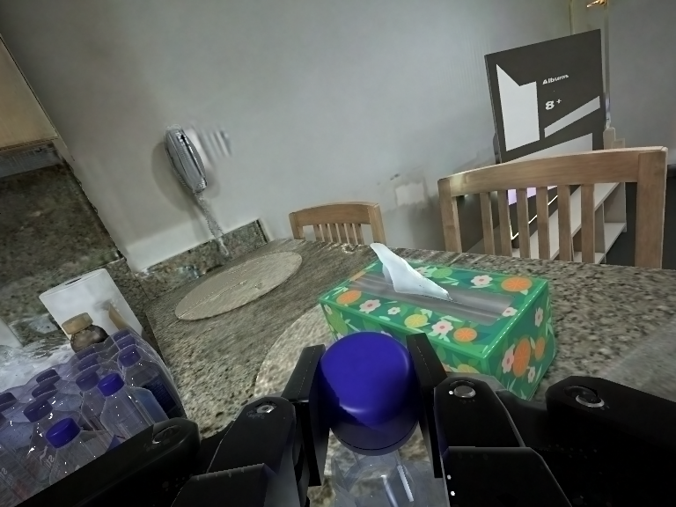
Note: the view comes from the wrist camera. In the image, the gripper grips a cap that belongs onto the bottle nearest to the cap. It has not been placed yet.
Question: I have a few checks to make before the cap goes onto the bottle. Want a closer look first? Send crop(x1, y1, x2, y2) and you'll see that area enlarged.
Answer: crop(280, 260, 510, 490)
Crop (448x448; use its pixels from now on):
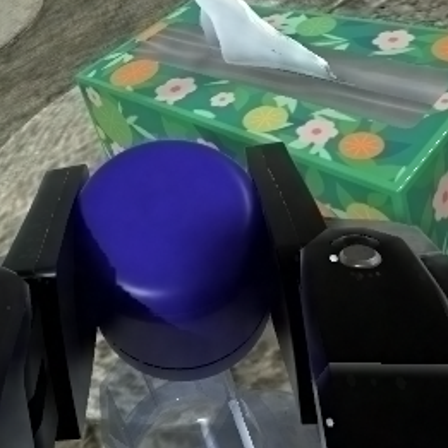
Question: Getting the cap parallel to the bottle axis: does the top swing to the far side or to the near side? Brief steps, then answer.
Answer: If it were straight, the cap would be seen about 45° from end-on
It's seen about 29° from end-on
Its top leans 45 - 29 = 16° to the near side, so its bottom points to the far side
Answer: Far side
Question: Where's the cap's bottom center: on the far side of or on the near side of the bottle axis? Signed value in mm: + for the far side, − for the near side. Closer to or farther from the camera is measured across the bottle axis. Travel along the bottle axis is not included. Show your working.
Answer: Bottom at [180, 283], bottle at [164, 392]
Gap along the axis ≈ 16.0 mm
Pushed straight on, it lands at [206, 352]
Its miss has a component of 18.3 px to the far side
Scale that way ≈ 5.47 px/mm
Offset = 18.3 / 5.47 = 3.3 mm
Answer: 3.3
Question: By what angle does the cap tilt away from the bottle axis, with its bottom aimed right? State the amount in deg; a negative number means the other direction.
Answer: -4
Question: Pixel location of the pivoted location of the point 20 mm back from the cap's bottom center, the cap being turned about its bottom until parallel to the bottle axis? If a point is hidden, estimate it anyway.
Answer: [143, 186]
